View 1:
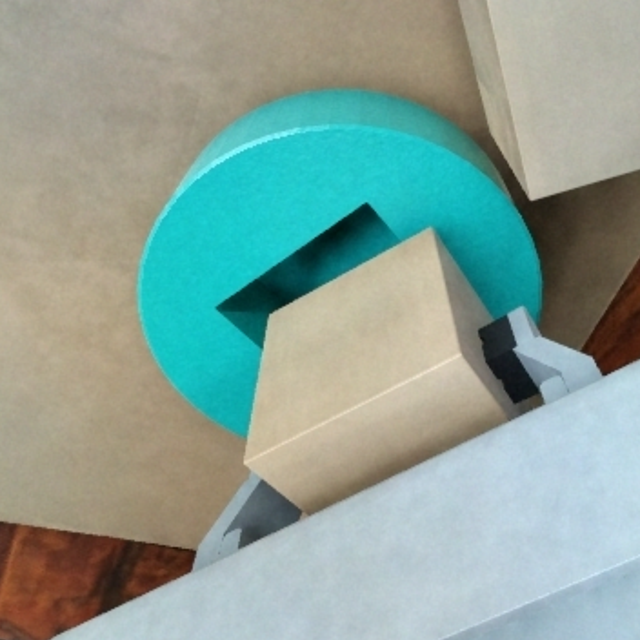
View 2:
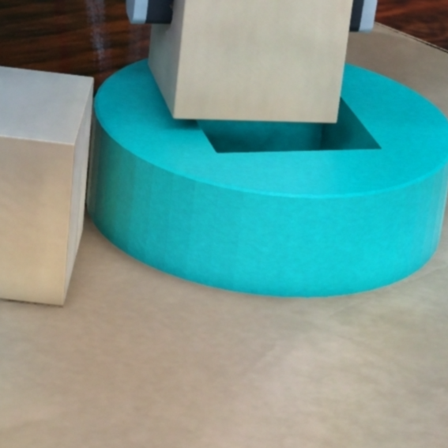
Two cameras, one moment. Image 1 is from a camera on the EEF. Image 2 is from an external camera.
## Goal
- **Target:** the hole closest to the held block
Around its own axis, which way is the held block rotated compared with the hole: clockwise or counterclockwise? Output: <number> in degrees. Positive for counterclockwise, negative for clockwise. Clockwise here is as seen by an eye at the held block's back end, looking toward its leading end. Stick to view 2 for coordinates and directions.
-5

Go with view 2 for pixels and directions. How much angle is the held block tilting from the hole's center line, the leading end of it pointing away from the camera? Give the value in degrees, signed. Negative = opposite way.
-4

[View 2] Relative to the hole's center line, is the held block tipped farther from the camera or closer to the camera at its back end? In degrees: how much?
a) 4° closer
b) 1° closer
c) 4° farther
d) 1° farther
c

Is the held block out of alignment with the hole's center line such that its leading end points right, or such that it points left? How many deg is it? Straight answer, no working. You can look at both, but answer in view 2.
0°

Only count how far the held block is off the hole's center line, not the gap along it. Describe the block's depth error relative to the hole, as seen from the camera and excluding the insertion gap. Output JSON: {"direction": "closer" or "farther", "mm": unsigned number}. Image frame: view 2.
{"direction": "farther", "mm": 7.4}

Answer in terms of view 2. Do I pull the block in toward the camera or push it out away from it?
Pull it in toward the camera, 7.4 mm.

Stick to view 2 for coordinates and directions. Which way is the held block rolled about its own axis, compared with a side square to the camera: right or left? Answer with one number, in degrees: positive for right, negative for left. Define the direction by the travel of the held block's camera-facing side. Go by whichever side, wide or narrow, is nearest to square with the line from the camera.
13
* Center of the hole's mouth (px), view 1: (349, 317)
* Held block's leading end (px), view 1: (395, 330)
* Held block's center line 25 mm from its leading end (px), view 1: (401, 383)
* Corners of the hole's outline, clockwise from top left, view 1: (214, 307), (367, 201), (474, 327), (334, 413)
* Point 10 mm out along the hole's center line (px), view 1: (348, 335)
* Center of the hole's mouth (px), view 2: (275, 115)
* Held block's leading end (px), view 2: (239, 93)
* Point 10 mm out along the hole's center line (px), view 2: (278, 91)
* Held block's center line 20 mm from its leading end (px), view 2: (245, 42)
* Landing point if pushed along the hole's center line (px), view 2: (238, 103)
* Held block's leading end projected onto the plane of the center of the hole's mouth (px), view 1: (395, 323)

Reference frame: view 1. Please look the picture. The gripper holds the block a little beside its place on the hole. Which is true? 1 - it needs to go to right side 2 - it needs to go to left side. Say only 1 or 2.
2

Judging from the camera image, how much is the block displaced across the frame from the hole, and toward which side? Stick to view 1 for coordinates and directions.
15.6 mm toward the right

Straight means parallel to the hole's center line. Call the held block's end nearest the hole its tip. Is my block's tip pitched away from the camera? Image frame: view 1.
No.

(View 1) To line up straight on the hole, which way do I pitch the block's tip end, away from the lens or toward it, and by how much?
Away from the lens, 3°
